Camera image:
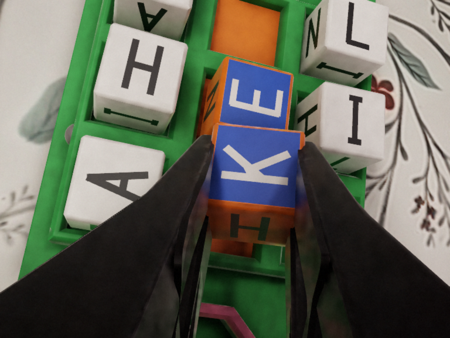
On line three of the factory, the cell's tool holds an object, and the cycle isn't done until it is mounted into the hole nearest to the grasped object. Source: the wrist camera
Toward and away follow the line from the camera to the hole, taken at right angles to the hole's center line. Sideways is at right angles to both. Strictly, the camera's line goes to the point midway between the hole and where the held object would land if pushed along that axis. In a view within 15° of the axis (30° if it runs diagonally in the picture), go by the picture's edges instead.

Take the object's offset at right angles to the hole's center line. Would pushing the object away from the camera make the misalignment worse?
Yes
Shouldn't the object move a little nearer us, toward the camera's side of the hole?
Yes
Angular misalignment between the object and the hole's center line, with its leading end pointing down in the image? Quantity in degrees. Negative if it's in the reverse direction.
+20.9
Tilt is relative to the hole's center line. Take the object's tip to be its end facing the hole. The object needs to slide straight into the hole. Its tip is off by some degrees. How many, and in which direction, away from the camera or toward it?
6.6 degrees, away from the camera.
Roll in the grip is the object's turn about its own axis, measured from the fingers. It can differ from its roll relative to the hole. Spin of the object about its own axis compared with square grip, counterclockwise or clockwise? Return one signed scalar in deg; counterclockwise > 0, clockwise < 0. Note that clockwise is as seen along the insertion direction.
-1.1
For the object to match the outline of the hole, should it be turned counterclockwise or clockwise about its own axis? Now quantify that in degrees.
1.0° counterclockwise
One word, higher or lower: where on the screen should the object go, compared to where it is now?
higher
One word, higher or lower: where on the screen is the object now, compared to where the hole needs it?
lower
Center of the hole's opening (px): (224,212)
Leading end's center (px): (250,204)
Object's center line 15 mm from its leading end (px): (254,175)
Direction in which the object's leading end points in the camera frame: [0.00, 0.48, 0.88]
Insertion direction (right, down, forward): [-0.26, 0.21, 0.94]
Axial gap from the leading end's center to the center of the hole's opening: 16.6 mm
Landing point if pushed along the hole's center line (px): (231,213)
